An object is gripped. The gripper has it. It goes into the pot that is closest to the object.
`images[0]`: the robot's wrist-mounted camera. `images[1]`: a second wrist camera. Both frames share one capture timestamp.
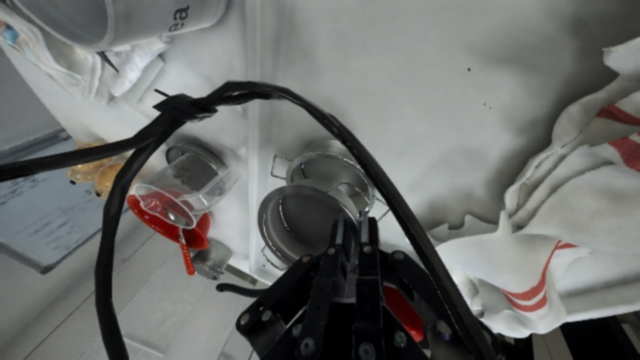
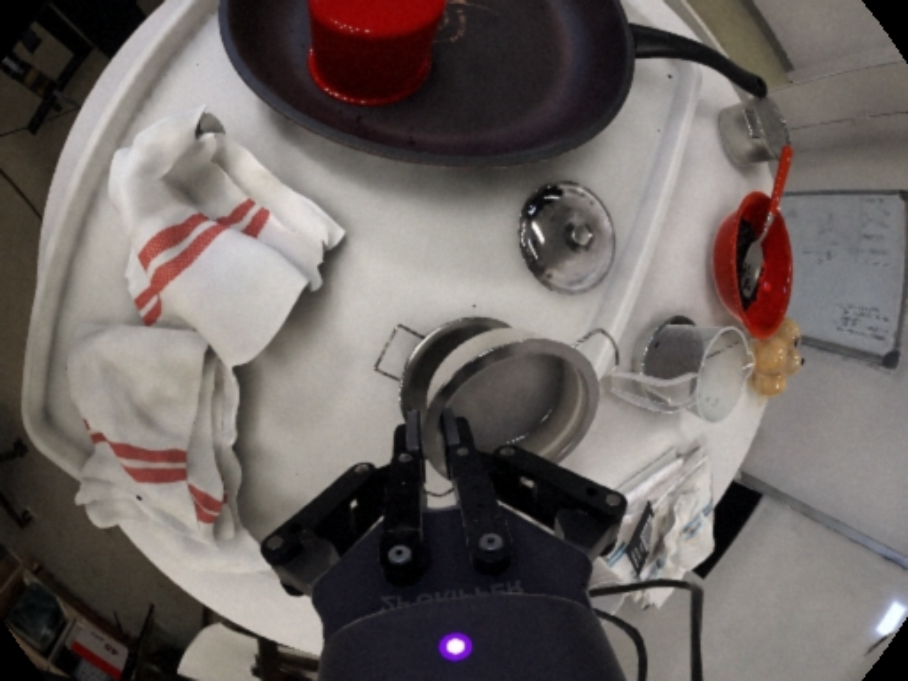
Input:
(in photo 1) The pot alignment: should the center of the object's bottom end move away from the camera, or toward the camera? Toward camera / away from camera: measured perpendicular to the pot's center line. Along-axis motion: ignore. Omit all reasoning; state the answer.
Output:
Toward
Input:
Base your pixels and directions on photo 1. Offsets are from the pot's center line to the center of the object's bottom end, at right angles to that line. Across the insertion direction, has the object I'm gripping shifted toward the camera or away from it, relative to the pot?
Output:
It has shifted away from the camera.
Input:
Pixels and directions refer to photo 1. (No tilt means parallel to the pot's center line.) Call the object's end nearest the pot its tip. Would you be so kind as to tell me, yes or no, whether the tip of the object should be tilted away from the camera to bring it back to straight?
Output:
No
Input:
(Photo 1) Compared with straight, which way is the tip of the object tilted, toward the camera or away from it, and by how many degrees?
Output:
Away from the camera, 16.4°
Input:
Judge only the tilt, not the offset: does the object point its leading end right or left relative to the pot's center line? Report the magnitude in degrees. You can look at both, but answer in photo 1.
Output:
Right, 5.9°
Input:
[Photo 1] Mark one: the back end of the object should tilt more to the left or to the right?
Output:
right
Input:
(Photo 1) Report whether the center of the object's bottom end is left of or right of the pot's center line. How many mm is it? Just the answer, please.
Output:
Left, 1 mm
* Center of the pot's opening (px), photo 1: [328, 191]
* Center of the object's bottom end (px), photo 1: [317, 216]
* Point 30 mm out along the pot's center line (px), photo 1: [319, 213]
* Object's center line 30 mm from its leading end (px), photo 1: [306, 235]
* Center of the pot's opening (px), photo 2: [475, 392]
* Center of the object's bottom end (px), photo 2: [498, 393]
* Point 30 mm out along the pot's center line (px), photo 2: [491, 407]
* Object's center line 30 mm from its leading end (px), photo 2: [517, 425]
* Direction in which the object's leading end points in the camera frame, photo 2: [-0.22, -0.44, 0.87]
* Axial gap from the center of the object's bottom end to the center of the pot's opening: 29 mm
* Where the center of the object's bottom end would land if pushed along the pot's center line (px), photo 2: [482, 380]
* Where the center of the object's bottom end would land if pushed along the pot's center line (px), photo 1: [325, 196]
